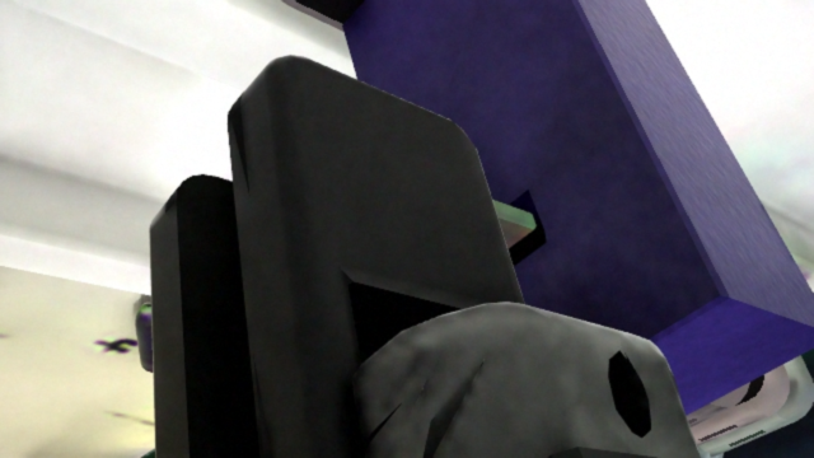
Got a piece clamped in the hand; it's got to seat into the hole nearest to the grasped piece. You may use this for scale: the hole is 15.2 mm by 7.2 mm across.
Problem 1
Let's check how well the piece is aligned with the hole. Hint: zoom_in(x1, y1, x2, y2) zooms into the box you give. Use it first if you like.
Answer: zoom_in(420, 70, 730, 380)
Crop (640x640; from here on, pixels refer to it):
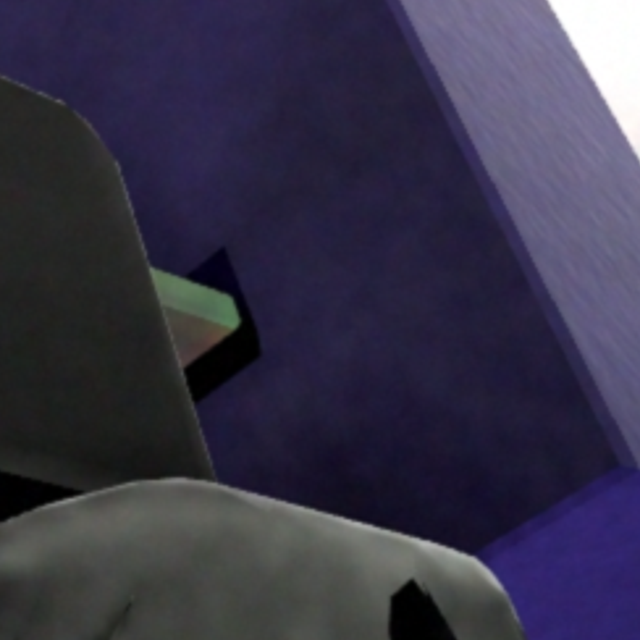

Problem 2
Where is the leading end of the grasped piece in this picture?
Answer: x=167, y=364

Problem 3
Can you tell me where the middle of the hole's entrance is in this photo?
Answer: x=146, y=372

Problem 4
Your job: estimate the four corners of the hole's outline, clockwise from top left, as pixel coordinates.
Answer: x=41, y=391, x=224, y=245, x=266, y=352, x=72, y=495

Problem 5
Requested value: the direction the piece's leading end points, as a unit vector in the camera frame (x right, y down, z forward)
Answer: [0.74, 0.22, 0.63]

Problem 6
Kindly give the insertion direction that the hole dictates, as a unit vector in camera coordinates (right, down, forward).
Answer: [0.73, 0.22, 0.64]

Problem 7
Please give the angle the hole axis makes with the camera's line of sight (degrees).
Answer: 44

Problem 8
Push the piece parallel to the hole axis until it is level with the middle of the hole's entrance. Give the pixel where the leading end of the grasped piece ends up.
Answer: x=229, y=383

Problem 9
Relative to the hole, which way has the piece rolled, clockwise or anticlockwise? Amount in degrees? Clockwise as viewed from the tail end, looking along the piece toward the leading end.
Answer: 1° clockwise

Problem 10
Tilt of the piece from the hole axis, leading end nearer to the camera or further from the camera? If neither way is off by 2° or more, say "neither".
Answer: neither

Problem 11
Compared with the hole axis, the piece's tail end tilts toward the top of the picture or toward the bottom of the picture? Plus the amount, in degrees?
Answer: 0°

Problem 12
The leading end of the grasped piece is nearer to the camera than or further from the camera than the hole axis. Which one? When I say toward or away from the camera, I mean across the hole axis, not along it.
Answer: nearer

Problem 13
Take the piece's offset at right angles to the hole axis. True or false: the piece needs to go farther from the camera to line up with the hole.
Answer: True
